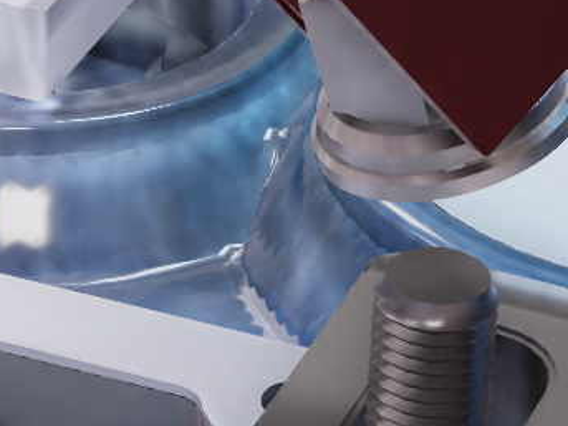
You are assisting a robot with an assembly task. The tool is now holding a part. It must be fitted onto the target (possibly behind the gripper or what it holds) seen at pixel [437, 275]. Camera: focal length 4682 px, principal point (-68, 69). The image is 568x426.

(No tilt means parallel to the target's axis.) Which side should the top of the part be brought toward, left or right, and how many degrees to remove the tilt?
Right, 17°
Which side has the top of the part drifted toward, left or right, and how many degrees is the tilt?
Left, 17°
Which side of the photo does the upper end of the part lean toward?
The left.
